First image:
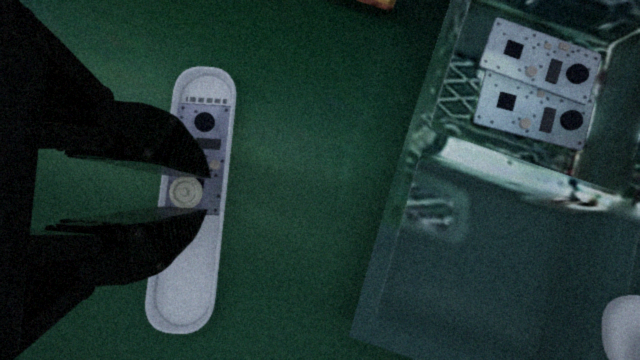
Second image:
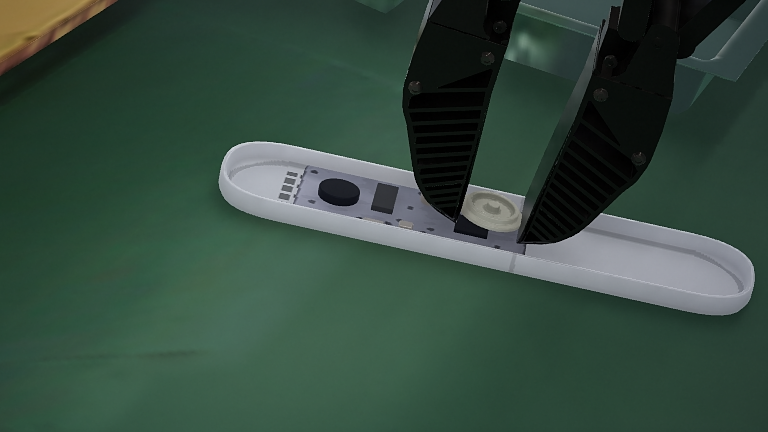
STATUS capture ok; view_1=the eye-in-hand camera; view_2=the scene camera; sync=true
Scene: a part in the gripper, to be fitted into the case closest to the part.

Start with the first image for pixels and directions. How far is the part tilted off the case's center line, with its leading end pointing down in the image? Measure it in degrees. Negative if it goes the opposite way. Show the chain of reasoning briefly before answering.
Leading end at (186, 192)
10 mm back along its center line: (178, 192)
If it were straight, that would be at (178, 190)
The difference has a component of 1.9 px down in the image
At about 1.91 px/mm, that's 1.9 / 1.91 = 1.0 mm
Its back end leans asin(1.0 / 10) = 6° that way, so its leading end points up in the image
Answer: -6

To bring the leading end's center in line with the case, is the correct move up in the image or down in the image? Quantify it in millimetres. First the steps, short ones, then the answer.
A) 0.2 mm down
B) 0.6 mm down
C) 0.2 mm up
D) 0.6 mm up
Leading end at (186, 192), case at (192, 192)
Gap along the axis ≈ 2.6 mm
Pushed straight in, it lands at (188, 192)
Its miss has a component of 1.1 px down in the image
Scale that way ≈ 1.78 px/mm
Offset = 1.1 / 1.78 = 0.6 mm
Answer: D

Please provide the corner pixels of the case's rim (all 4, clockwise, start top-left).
(178, 68), (234, 71), (207, 331), (144, 327)

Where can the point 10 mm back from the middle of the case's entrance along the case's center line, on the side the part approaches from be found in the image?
(184, 190)

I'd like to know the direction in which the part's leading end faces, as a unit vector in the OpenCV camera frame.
[0.02, 0.05, 1.00]

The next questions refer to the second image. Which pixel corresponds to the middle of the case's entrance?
(488, 218)

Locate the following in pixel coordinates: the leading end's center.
(490, 214)

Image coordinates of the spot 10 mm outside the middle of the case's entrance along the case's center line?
(495, 187)

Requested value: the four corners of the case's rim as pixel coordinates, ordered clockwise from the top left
(240, 136), (747, 247), (747, 304), (219, 188)

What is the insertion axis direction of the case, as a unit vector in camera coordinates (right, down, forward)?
[-0.18, 0.87, 0.46]

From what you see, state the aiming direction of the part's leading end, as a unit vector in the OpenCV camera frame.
[-0.27, 0.83, 0.48]

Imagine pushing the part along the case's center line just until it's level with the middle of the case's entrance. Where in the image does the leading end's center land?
(488, 222)

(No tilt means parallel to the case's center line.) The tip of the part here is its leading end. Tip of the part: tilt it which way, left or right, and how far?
6° to the right

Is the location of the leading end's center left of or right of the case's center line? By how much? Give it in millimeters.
0.3 mm right
